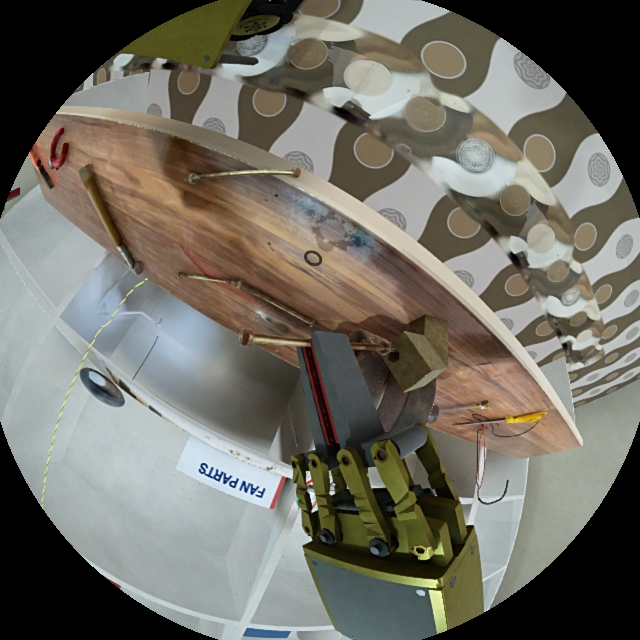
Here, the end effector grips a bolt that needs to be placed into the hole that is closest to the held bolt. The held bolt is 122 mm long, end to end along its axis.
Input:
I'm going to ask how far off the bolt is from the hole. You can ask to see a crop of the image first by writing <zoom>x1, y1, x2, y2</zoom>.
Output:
<zoom>350, 320, 450, 420</zoom>
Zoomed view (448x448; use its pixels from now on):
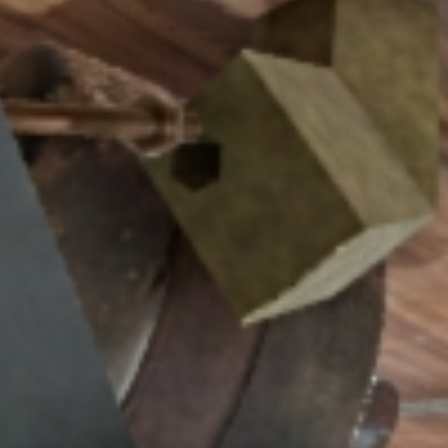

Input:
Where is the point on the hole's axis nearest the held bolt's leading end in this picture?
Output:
(190, 160)

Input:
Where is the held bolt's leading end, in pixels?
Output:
(192, 126)

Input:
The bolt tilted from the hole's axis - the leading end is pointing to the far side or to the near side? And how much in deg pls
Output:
5° to the near side

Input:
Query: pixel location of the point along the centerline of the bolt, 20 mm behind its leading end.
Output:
(127, 122)

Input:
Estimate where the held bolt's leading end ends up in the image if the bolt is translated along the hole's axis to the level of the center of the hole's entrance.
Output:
(197, 126)

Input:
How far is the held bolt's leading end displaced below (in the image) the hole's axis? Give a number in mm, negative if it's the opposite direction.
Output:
-6.1

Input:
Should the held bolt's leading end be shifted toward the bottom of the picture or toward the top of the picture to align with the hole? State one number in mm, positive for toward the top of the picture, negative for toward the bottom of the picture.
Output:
-6.1

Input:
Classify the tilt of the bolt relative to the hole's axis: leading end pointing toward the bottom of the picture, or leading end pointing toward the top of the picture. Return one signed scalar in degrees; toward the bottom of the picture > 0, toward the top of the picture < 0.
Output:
0

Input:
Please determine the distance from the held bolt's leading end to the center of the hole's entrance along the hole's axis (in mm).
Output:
2.1

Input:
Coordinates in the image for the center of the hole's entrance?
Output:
(195, 160)
